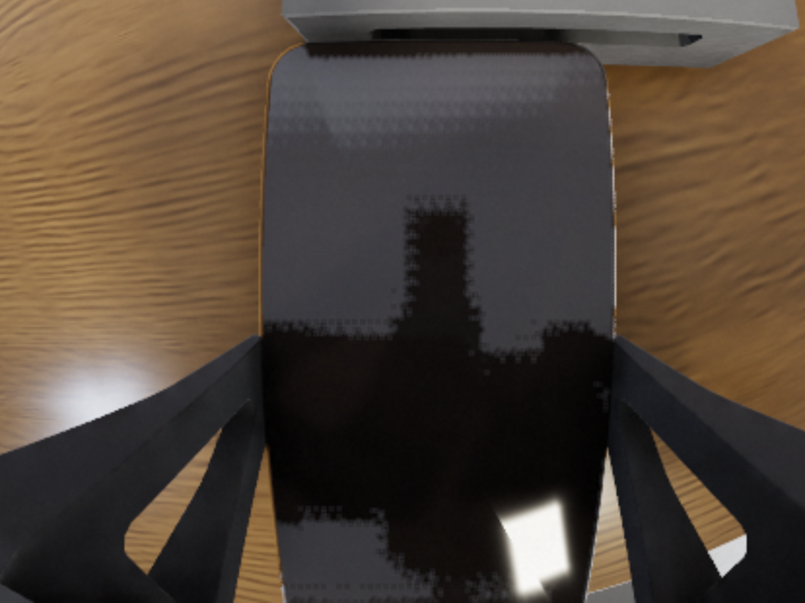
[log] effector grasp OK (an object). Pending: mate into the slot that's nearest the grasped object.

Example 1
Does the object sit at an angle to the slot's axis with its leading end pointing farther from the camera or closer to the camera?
farther
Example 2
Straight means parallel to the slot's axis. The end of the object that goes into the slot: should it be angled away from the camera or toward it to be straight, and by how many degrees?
Toward the camera, 6°
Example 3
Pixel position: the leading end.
(437, 43)
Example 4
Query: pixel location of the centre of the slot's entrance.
(544, 35)
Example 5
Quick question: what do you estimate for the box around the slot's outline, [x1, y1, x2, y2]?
[368, 29, 706, 47]
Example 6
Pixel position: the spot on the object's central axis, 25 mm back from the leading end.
(437, 157)
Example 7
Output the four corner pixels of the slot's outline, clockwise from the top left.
(368, 29), (706, 35), (685, 47), (374, 43)
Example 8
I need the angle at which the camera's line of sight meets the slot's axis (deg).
74
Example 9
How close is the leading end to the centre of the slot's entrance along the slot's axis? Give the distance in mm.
1.9 mm
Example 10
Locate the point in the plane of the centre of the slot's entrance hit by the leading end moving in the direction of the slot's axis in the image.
(437, 35)
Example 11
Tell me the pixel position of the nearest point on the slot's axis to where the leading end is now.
(544, 43)
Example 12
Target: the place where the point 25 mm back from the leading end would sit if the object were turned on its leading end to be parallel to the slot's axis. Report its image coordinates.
(438, 158)
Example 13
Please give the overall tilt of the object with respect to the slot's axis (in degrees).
6
